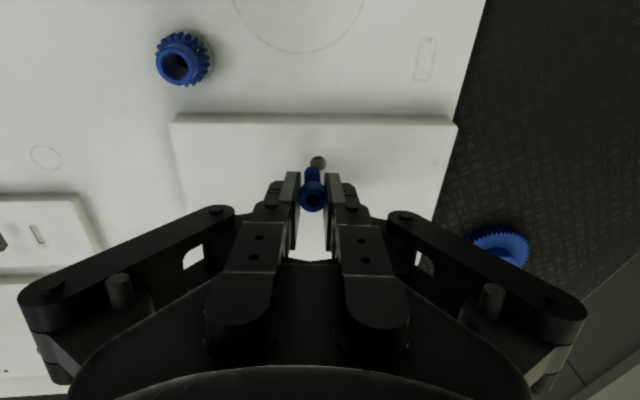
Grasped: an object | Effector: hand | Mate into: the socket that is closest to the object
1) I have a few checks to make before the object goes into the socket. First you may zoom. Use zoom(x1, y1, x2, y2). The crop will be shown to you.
zoom(260, 150, 360, 250)
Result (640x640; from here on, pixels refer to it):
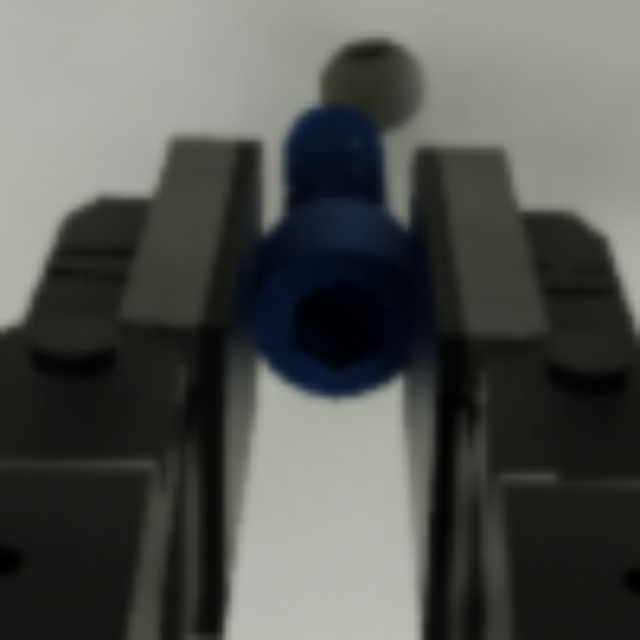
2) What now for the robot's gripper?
Tilt the object's rear end 3 degrees right and 3 degrees away from the camera, pivoting on its leading end. Shift the object 4.1 mm right and 1.0 mm towards the camera. Then slide it straight in.
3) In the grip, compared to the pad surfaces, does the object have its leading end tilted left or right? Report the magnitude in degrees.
left, 2 degrees
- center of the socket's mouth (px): [373, 88]
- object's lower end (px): [333, 145]
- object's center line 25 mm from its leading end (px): [337, 299]
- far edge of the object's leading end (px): [340, 189]
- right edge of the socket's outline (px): [425, 80]
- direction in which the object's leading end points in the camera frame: [-0.03, -0.52, 0.85]
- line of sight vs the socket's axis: 28 degrees
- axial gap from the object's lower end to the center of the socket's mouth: 6.9 mm
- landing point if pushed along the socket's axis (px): [327, 106]
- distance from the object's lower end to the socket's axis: 4.2 mm
